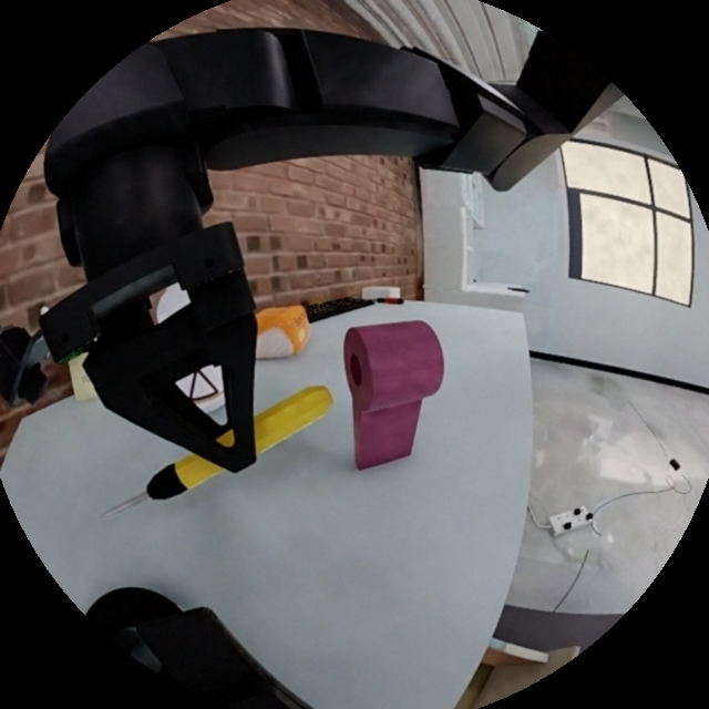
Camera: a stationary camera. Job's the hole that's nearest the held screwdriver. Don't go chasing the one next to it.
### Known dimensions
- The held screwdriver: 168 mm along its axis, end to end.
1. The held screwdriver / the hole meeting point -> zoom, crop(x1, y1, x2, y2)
crop(240, 290, 420, 470)
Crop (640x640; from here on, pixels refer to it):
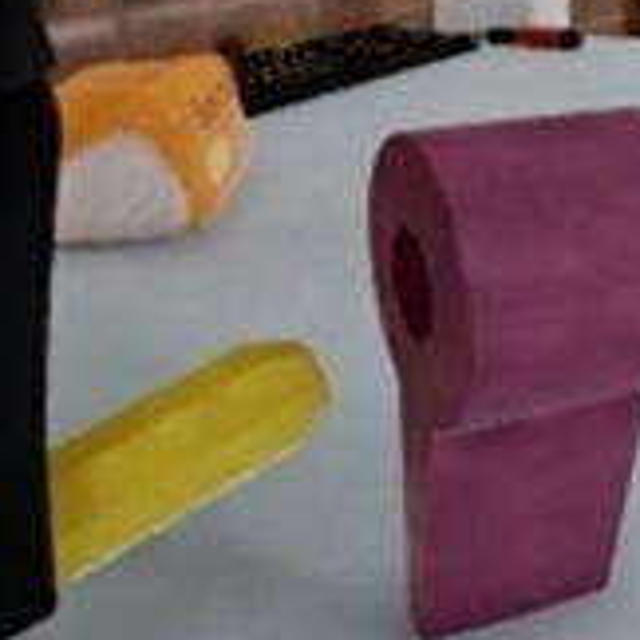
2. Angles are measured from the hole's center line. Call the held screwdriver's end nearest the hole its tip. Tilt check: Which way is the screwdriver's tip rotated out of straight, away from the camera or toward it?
The tip is rotated 8° away from the camera.
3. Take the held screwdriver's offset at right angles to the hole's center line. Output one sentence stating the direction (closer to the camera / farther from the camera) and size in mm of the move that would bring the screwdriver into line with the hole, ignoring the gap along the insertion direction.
Move it 4.7 mm closer to the camera.
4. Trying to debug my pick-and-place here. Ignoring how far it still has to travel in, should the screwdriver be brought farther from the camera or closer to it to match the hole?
Closer
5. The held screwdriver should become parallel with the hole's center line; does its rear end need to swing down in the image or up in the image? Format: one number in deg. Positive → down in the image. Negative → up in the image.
-19
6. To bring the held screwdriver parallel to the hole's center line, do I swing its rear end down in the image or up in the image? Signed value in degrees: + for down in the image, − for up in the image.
-19
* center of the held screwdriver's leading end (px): (312, 371)
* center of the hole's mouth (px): (410, 285)
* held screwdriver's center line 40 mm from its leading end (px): (98, 495)
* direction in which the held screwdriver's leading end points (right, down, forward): [0.79, -0.43, 0.44]
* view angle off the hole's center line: 73°
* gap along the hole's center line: 0.0177 m
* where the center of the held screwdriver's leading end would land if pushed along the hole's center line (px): (414, 352)
